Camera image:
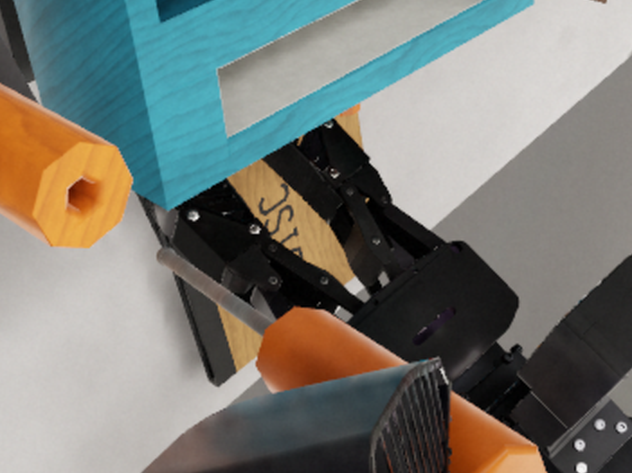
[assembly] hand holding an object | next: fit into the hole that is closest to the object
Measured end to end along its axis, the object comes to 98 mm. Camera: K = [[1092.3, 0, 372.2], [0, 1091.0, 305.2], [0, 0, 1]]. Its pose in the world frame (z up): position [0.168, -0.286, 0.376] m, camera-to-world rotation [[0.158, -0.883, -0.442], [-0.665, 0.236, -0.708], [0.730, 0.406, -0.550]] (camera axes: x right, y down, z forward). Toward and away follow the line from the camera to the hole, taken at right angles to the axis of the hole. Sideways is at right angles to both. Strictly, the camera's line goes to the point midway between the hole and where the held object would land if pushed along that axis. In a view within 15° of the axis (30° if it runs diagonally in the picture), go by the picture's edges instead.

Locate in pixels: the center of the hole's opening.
(84, 196)
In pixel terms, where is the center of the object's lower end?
(161, 253)
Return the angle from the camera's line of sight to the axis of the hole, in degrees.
41.1
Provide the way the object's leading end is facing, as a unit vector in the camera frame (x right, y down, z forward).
[-0.57, -0.34, 0.74]
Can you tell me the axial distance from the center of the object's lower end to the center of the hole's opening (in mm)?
23.4
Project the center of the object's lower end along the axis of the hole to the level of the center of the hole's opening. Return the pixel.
(89, 209)
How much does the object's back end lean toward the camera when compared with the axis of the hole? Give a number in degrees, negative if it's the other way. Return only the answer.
14.6
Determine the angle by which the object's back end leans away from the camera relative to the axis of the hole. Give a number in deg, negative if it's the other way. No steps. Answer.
-14.6
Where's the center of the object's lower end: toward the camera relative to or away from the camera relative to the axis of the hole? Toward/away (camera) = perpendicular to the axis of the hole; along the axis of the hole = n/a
away
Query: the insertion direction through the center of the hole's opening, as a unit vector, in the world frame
[0.00, 0.00, -1.00]
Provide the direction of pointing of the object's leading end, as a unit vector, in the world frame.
[-0.12, -0.23, -0.97]
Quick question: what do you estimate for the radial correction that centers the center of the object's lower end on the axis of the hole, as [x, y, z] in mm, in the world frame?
[2.9, 1.1, 0.0]
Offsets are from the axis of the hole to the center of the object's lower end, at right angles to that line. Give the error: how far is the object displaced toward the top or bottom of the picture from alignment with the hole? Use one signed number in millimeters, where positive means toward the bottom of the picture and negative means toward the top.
+1.7 mm
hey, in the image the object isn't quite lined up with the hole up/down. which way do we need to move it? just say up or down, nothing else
up
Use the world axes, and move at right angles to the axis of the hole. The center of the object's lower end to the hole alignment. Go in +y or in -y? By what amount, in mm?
1.1 mm +y
